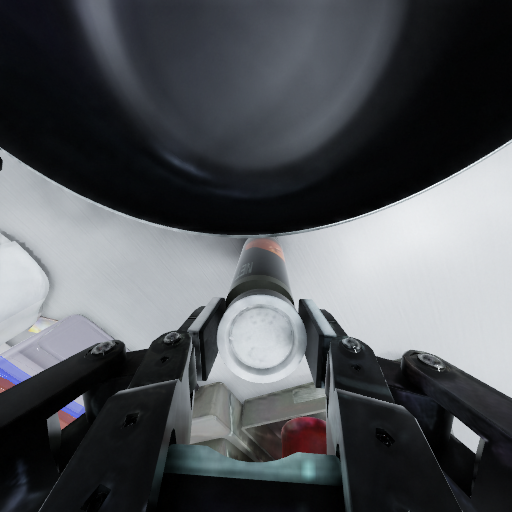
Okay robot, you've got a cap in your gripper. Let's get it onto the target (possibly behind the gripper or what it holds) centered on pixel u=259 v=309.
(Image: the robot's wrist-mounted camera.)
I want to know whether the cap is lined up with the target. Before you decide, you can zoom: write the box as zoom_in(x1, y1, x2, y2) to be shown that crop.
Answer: zoom_in(200, 240, 330, 370)
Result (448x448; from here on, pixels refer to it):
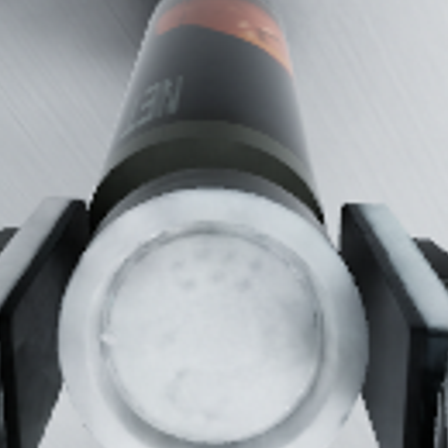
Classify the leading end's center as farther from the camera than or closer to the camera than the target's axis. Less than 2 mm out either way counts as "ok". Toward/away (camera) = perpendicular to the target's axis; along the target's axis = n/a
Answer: ok
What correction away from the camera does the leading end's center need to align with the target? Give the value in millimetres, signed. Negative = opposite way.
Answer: -0.8
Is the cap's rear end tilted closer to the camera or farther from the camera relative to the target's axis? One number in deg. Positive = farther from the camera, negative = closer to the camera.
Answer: -21
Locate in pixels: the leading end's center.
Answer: [211, 300]
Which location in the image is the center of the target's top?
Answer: [204, 240]
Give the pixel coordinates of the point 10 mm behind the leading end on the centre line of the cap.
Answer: [210, 334]
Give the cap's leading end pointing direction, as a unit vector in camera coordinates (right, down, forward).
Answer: [0.04, -0.05, 1.00]
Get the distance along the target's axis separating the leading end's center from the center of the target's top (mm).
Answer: 12.4 mm
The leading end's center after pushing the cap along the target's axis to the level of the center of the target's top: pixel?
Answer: [214, 244]
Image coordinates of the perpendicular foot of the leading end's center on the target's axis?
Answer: [200, 296]
